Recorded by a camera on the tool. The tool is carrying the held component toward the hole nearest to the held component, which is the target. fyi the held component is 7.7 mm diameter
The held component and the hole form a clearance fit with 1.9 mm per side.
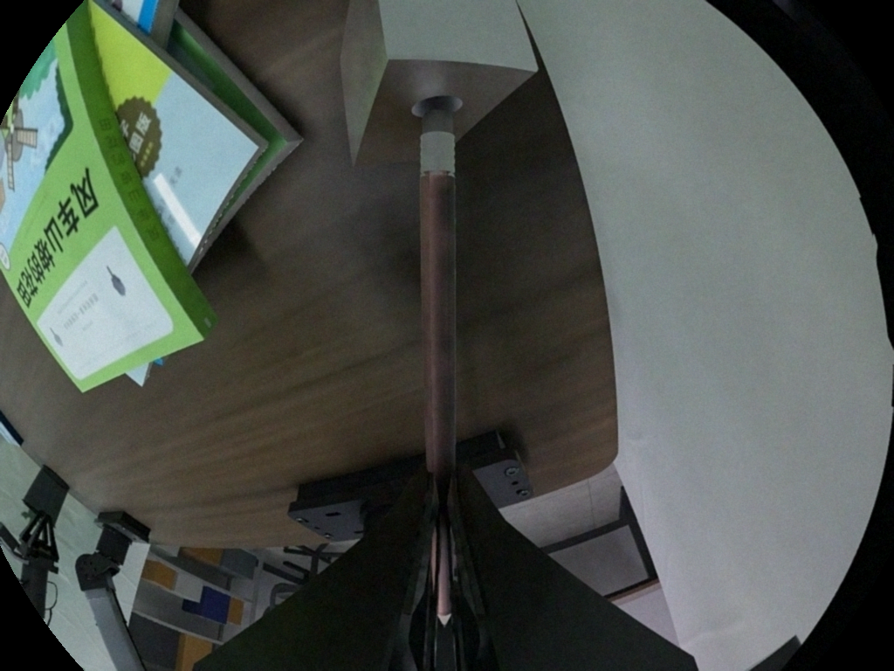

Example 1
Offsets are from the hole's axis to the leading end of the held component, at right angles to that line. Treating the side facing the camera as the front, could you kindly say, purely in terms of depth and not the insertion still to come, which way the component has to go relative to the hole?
Toward the front

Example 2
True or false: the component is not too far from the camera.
False

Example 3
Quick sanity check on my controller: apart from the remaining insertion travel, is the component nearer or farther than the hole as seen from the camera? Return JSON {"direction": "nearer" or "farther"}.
{"direction": "farther"}

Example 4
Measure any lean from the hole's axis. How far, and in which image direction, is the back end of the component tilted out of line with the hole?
9° to the left

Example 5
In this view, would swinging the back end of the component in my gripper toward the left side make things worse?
Yes

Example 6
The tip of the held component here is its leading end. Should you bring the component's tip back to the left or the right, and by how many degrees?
The left, 9°
